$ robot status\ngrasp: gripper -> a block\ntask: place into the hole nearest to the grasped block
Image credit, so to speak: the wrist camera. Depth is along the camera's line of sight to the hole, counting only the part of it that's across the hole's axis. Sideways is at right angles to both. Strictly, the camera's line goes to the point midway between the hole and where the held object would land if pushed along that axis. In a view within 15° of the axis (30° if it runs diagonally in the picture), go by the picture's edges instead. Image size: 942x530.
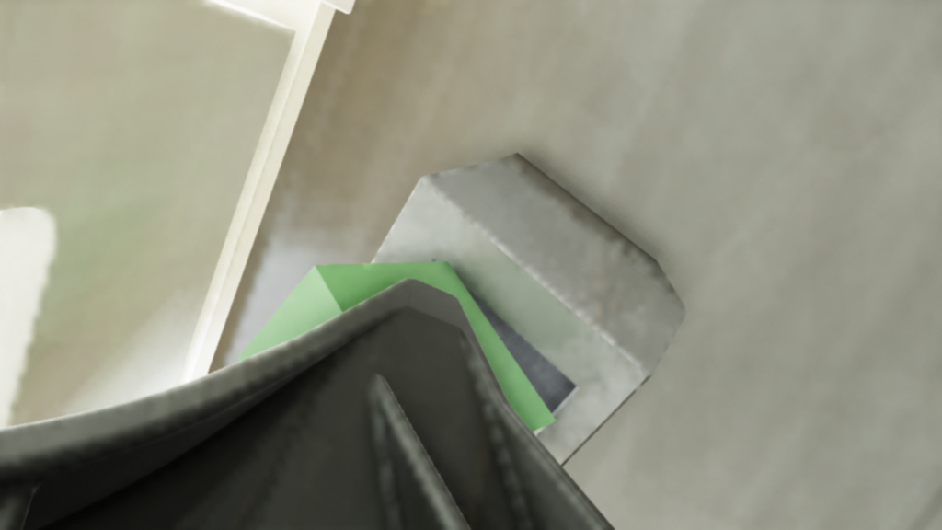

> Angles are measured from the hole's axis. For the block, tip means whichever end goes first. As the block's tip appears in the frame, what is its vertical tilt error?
Tip tilted down
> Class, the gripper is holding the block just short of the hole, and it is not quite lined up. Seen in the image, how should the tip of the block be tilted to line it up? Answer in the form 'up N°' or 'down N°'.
up 13°
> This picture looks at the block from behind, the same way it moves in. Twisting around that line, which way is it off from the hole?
Clockwise.
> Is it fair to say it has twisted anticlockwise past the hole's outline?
No
